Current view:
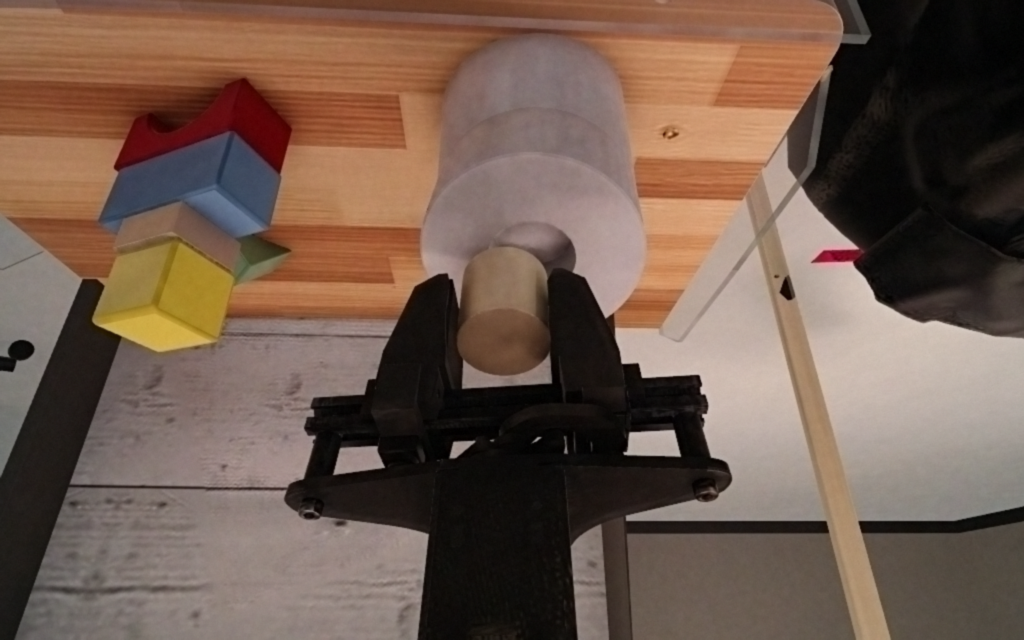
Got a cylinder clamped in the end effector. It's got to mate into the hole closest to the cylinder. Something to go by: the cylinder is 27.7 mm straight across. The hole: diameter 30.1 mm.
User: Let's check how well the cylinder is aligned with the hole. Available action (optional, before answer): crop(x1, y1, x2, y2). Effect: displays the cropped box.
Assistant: crop(420, 210, 630, 420)
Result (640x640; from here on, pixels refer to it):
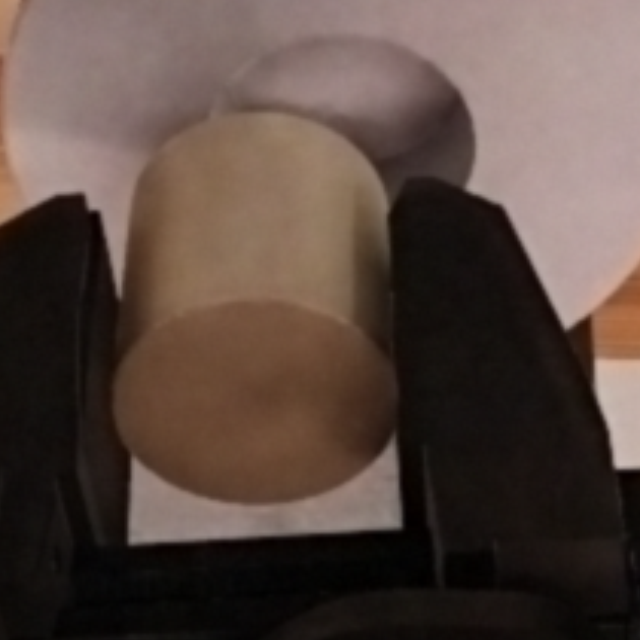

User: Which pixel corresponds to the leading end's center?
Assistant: (259, 216)

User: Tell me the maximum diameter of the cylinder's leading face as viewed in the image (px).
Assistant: 257 px

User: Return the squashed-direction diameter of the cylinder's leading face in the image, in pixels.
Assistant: 203 px

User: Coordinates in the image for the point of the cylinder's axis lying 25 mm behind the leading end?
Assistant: (256, 375)

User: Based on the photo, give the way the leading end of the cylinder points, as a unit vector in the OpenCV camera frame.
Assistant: [0.00, -0.67, 0.74]

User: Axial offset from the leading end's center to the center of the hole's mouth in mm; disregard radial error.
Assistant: 11.6 mm

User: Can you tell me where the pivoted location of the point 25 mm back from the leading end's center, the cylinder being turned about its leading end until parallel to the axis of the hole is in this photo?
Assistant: (239, 376)

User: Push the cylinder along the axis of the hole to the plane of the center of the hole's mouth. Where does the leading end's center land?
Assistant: (267, 152)

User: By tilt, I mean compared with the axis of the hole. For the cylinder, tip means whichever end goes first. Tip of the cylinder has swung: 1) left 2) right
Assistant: 1

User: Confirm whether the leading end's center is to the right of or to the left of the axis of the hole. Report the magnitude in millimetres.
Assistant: left, 8.1 mm

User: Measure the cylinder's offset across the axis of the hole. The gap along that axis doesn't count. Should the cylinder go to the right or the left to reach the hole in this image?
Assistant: The right

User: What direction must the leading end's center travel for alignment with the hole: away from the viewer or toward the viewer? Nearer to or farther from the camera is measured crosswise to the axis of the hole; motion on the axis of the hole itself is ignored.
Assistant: toward

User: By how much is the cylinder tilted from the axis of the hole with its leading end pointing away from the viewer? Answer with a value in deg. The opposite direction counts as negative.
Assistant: 1

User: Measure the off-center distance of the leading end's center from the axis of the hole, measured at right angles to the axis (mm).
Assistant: 8.3 mm
